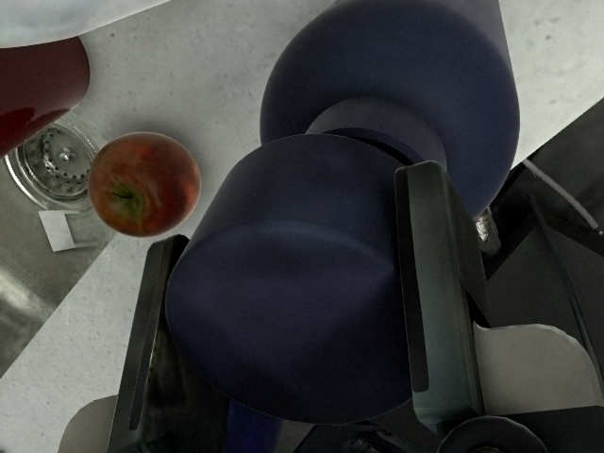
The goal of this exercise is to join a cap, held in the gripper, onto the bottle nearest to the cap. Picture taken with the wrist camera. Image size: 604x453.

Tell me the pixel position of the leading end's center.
(324, 233)
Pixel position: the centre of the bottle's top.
(356, 207)
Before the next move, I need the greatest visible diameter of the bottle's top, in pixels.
170
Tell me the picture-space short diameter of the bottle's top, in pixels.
147
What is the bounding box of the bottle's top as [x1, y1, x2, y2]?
[276, 128, 442, 277]
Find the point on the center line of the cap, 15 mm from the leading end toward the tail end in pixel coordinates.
(311, 285)
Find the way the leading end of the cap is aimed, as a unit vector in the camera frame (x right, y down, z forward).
[0.19, -0.58, 0.80]
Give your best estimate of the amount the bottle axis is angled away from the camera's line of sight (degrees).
29
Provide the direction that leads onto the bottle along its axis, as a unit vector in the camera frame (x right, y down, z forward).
[0.25, -0.49, 0.84]
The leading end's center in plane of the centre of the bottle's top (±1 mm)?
no
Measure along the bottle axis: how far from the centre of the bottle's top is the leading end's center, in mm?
18.4 mm
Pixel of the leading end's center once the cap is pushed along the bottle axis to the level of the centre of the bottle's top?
(343, 190)
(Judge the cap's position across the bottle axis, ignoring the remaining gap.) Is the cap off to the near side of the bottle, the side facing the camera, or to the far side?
near
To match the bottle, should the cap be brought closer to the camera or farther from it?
Farther
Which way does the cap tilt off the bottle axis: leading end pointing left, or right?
left
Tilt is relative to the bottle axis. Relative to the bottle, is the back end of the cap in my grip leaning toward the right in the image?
Yes
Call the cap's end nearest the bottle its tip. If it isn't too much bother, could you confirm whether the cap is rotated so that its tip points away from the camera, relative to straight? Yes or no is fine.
No
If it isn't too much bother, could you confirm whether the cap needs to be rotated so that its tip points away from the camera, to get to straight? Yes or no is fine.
Yes
